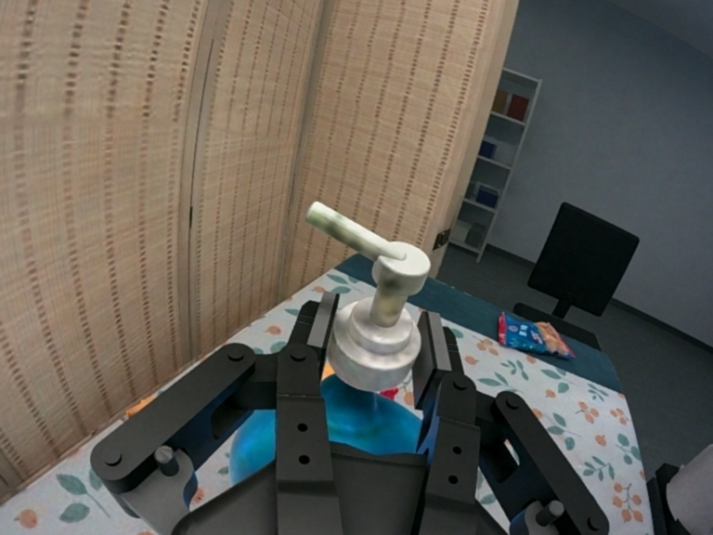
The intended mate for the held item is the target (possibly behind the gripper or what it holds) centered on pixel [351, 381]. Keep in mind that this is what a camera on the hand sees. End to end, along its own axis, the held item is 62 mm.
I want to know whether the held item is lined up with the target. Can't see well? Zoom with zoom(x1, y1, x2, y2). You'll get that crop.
zoom(290, 270, 450, 430)
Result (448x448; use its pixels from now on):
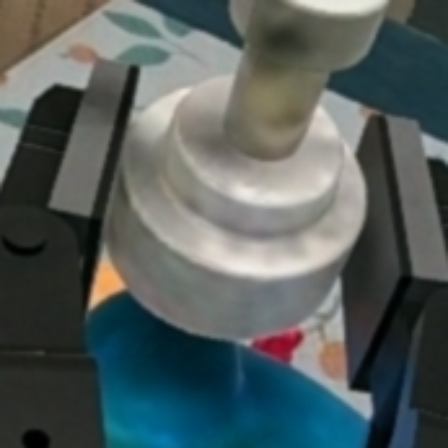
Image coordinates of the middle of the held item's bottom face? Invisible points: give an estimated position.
(221, 241)
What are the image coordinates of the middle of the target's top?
(172, 312)
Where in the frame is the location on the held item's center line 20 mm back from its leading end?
(254, 153)
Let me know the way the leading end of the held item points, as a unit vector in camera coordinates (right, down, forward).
[-0.20, 0.77, 0.61]
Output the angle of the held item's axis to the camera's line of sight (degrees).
40
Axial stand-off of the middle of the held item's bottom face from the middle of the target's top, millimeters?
17.0 mm
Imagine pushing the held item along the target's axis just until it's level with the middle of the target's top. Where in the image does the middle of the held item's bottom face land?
(194, 318)
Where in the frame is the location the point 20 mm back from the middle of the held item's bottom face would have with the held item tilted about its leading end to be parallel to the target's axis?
(258, 135)
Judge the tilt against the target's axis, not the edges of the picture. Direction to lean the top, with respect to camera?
Away from the camera.
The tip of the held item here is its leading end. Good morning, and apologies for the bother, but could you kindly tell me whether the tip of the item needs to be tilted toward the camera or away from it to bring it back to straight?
Toward
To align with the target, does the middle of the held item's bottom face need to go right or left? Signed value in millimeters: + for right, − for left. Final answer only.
-3.6
